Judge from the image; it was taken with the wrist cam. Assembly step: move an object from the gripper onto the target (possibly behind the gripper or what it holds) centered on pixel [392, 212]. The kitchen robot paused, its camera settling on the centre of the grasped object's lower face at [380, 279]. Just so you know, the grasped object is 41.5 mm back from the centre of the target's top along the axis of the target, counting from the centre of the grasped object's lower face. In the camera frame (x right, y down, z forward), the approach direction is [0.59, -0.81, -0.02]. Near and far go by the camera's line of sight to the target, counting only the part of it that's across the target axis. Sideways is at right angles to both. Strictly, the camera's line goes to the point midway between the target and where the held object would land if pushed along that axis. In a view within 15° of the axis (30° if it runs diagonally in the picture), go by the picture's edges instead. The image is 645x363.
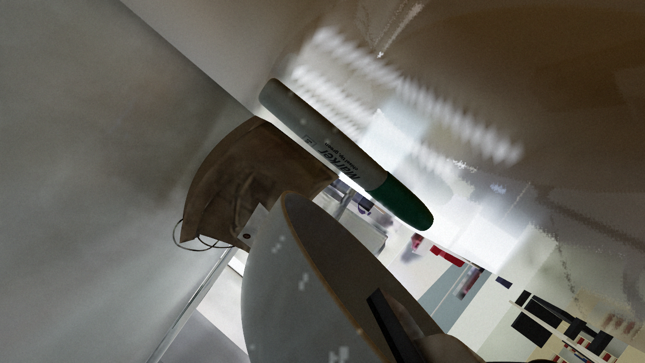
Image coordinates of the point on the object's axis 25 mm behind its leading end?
[354, 305]
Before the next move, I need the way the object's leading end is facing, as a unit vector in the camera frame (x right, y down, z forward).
[0.69, -0.72, -0.04]
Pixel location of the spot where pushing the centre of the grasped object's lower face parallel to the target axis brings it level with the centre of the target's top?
[417, 229]
